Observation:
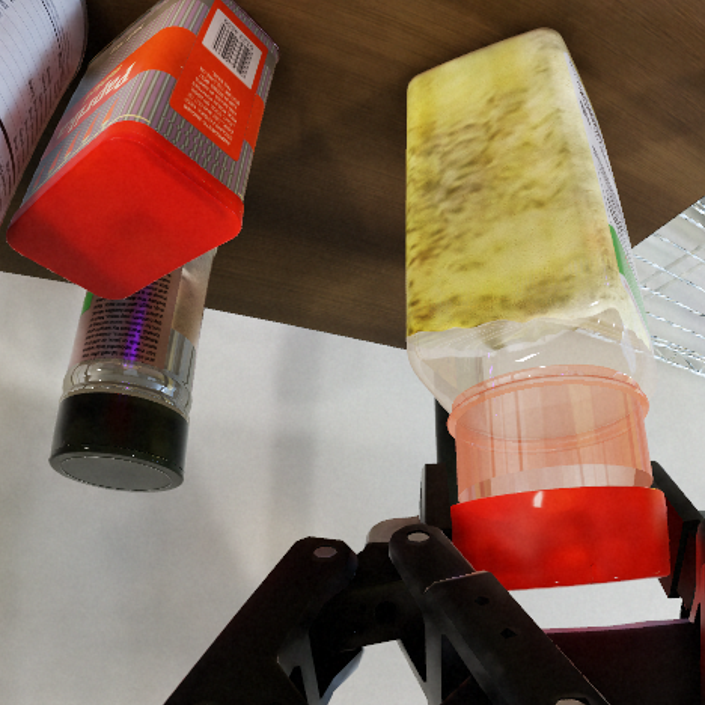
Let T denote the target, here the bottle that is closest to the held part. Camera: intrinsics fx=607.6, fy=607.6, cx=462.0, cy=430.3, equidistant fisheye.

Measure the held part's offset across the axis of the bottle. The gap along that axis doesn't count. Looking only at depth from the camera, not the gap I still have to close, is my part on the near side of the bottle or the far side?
It's on the far side.
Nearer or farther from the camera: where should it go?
nearer
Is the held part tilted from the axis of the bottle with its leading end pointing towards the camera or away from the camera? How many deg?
towards, 5°
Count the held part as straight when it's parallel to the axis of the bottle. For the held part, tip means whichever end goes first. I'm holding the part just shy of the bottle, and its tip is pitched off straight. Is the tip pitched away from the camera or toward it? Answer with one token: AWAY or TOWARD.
TOWARD
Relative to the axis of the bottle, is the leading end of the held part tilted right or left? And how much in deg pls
right, 1°
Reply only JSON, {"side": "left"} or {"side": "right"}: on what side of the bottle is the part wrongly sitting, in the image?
{"side": "left"}
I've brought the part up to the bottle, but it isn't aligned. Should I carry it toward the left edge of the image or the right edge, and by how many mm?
The right edge, 0.9 mm
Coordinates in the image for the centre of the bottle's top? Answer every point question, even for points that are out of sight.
(549, 423)
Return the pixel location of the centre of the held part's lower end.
(553, 505)
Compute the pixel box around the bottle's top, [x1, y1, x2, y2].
[448, 380, 649, 455]
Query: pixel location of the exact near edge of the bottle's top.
(544, 381)
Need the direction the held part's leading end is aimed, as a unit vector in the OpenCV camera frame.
[-0.05, -0.96, 0.26]
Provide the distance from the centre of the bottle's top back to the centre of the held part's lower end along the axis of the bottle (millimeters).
21.0 mm
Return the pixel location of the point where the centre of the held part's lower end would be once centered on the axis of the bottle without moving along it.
(557, 503)
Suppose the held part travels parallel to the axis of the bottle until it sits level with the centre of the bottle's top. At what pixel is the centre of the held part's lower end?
(546, 426)
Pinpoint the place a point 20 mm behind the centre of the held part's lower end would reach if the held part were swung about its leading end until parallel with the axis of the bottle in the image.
(560, 585)
